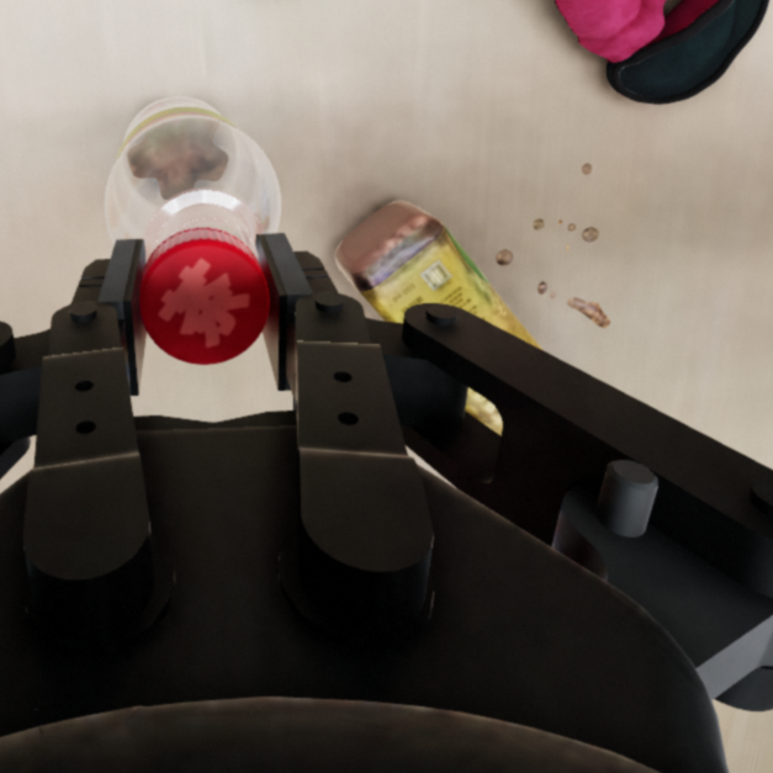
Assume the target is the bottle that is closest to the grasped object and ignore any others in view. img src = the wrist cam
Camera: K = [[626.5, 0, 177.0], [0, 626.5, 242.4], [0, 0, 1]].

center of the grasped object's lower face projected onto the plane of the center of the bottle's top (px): (201, 282)

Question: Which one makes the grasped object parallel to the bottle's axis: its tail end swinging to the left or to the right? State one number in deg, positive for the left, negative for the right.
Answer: -1.2
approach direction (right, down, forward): [-0.03, -0.28, 0.96]
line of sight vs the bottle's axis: 18.7°

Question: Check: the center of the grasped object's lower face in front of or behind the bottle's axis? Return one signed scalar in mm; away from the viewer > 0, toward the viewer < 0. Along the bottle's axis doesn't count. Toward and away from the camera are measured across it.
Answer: 3.9

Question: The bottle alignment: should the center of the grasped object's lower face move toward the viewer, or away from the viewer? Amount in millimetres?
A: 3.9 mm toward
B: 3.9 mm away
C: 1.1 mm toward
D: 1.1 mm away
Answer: A
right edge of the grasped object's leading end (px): (261, 274)
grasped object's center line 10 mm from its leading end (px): (203, 297)
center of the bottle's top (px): (208, 266)

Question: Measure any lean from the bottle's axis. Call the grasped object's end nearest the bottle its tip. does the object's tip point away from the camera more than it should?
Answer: yes

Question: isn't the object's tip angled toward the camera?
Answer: no

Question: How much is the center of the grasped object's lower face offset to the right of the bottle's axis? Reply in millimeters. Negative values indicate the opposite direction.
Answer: -2.5
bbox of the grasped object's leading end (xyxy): [141, 226, 262, 343]
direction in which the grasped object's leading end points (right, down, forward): [0.01, -0.19, 0.98]
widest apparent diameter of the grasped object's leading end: 121 px
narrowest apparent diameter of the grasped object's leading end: 116 px
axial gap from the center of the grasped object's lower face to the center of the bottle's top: 2.3 mm
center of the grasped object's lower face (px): (202, 286)
